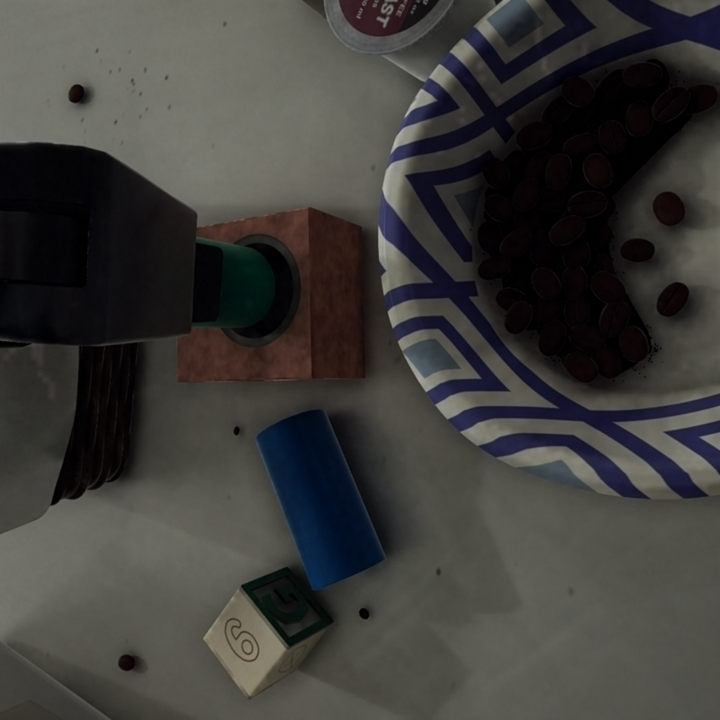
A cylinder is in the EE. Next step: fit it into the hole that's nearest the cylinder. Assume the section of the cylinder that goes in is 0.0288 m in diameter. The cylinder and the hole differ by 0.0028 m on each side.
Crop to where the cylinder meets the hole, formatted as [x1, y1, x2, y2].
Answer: [180, 180, 360, 360]
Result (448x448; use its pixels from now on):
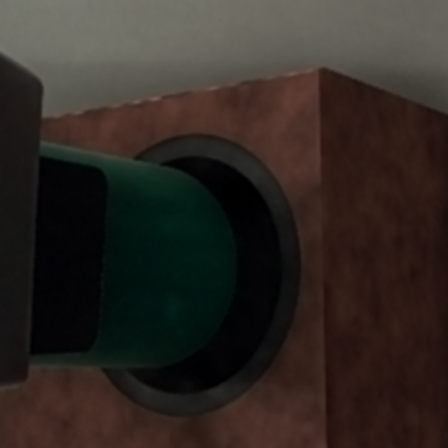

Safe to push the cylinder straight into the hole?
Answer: Not yet. Tilt the cylinder's back end 6 degrees to the far side, pivoting on its leading end. Shift the cylinder 2.6 mm to the near side. Then guide it straight in.
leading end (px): (152, 267)
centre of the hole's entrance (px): (184, 275)
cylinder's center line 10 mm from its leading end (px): (110, 262)
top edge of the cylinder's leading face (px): (165, 166)
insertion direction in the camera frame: [0.50, 0.02, 0.87]
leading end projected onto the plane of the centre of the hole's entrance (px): (171, 270)
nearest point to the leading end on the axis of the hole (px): (165, 272)
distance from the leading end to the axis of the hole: 2.6 mm
